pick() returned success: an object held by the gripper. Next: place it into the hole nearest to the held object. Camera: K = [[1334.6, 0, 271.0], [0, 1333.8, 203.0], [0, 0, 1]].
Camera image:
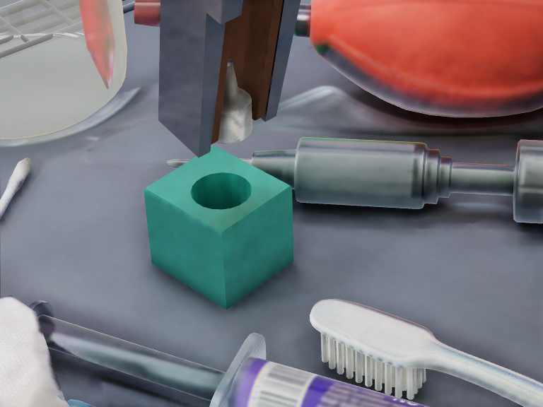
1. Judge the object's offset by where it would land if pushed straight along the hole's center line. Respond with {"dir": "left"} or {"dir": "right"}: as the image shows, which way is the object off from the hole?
{"dir": "right"}
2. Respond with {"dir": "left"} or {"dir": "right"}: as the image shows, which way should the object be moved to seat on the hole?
{"dir": "left"}
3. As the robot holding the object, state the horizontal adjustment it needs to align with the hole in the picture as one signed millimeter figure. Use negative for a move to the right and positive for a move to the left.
+2 mm
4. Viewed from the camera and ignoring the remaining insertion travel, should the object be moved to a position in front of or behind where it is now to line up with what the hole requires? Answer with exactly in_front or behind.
behind
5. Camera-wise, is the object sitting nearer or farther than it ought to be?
nearer
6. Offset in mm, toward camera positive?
4 mm
